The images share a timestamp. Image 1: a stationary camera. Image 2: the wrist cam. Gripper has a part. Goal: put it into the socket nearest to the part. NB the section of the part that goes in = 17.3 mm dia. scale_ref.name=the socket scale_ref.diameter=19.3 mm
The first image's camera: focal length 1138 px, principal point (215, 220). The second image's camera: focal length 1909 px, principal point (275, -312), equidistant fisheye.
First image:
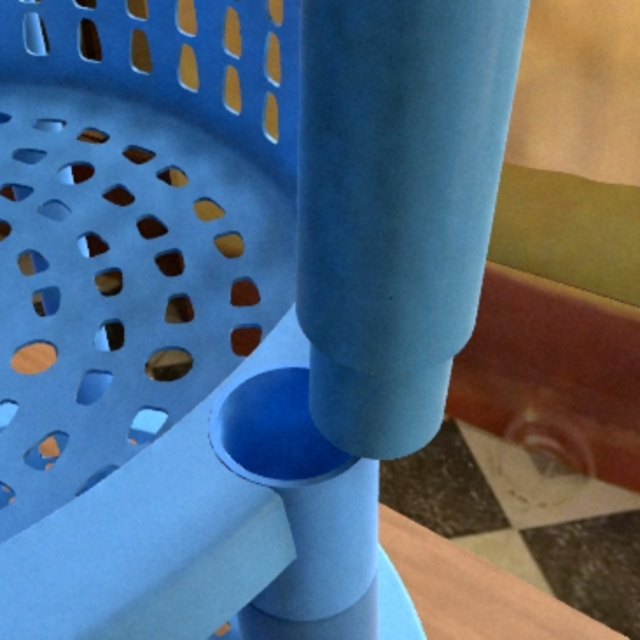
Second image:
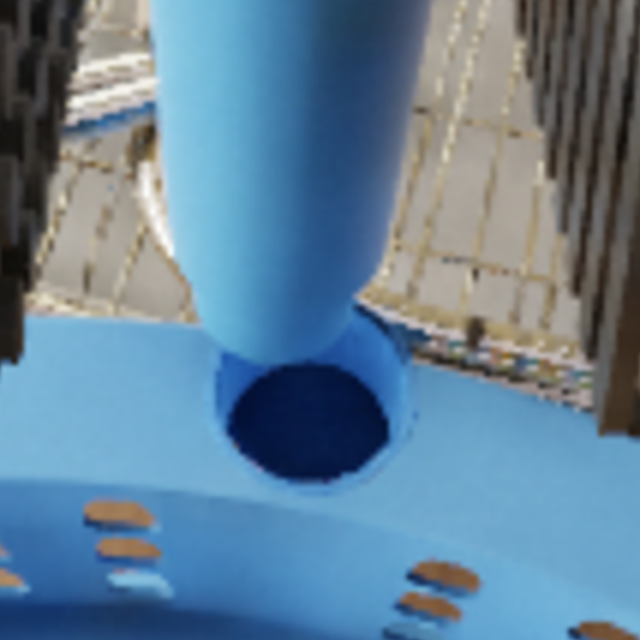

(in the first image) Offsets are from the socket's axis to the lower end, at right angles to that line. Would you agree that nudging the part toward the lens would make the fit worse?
Yes
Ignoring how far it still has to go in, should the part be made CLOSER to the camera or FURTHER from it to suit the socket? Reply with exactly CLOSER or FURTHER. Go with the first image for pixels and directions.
FURTHER
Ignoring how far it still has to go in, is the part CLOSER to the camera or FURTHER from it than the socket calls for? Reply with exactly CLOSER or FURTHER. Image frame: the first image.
CLOSER
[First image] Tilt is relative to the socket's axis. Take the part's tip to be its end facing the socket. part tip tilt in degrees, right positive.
-4
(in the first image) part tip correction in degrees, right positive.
4
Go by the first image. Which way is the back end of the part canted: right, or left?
It's canted right.
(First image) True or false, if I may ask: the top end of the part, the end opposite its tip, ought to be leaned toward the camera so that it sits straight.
False
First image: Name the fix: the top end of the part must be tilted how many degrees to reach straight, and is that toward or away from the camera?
3 degrees away from the camera
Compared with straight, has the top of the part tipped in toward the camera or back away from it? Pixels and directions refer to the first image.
It has tipped 3 degrees in toward the camera.
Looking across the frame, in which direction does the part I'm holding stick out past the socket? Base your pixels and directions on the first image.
To the right.
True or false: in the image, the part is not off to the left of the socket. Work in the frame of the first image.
True
